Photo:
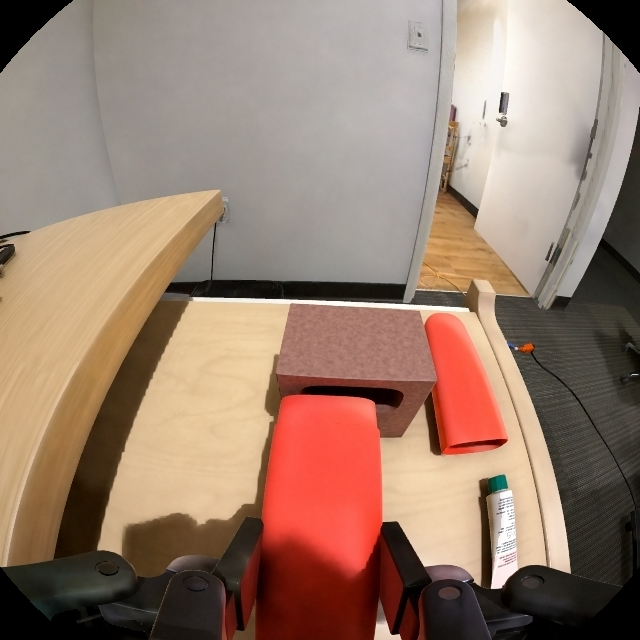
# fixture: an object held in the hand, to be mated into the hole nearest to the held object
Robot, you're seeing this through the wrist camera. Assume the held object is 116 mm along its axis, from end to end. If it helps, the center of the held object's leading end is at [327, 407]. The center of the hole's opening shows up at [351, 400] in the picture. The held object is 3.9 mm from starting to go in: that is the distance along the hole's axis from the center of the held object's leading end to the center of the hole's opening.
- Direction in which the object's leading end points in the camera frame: [0.06, -0.62, 0.78]
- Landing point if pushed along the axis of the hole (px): [328, 399]
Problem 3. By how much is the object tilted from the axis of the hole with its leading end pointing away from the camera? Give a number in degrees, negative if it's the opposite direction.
+5
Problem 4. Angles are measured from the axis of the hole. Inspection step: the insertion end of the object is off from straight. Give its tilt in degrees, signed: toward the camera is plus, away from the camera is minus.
-5°
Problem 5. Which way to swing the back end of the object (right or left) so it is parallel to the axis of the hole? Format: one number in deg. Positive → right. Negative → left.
-1
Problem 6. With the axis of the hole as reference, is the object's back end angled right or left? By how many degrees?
Right, 1 degree
